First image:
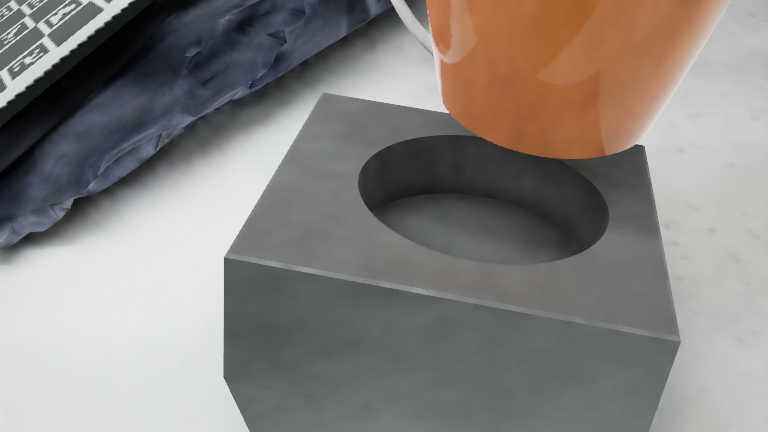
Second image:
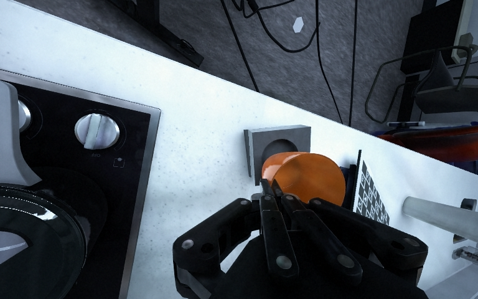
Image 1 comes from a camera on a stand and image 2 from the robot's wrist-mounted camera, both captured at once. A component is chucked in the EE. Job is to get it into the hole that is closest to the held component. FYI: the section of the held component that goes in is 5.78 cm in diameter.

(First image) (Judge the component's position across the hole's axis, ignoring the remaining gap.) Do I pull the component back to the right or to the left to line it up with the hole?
left

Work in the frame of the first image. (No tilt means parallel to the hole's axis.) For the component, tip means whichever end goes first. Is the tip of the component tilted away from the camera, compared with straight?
Yes

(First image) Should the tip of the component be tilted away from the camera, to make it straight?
No

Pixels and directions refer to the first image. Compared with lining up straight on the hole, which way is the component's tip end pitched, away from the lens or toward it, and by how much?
Away from the lens, 5°

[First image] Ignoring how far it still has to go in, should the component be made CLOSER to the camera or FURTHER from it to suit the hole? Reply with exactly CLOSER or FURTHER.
CLOSER
